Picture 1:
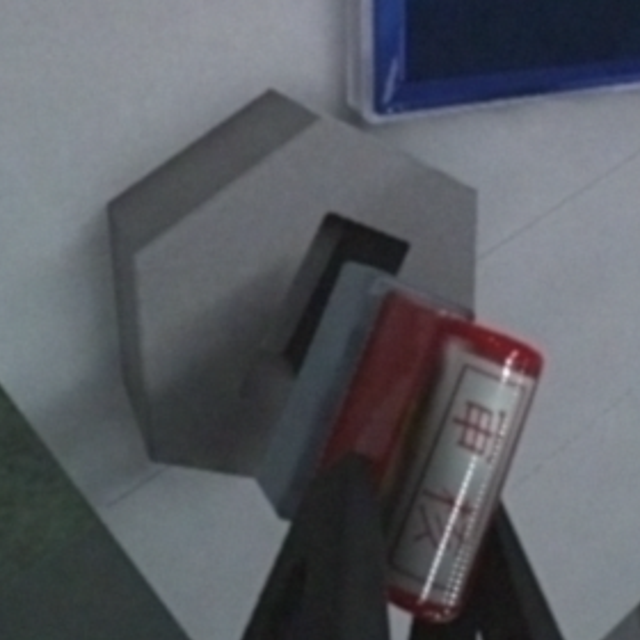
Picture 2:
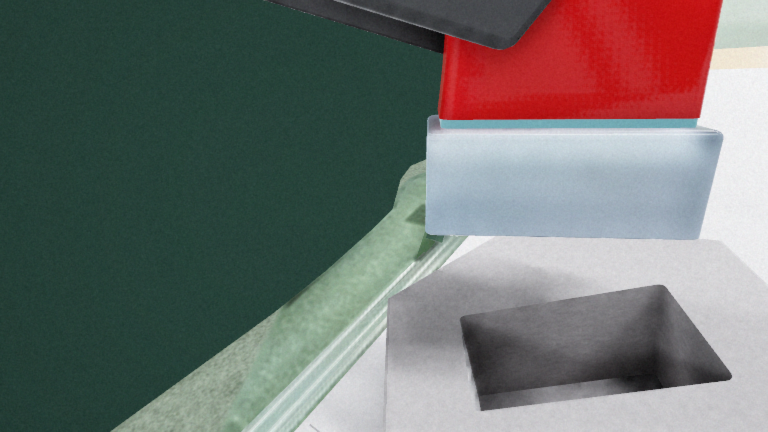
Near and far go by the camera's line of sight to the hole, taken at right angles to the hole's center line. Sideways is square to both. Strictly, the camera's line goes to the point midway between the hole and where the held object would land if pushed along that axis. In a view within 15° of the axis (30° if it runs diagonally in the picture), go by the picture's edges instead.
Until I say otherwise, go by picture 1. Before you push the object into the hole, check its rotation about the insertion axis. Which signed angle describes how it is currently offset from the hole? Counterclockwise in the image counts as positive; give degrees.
-2°
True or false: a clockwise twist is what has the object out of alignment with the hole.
True
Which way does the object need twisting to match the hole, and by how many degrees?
Counterclockwise, 2°
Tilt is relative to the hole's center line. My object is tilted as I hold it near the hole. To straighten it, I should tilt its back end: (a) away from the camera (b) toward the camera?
a
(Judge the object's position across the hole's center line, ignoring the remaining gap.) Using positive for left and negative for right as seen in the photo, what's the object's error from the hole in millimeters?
+5.6 mm
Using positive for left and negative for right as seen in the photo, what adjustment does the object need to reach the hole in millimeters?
-5.6 mm
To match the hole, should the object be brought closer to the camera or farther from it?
Farther
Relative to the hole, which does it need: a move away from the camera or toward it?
away
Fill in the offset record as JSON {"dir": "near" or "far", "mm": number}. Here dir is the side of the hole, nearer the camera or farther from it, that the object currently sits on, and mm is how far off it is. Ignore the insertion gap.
{"dir": "near", "mm": 4.5}
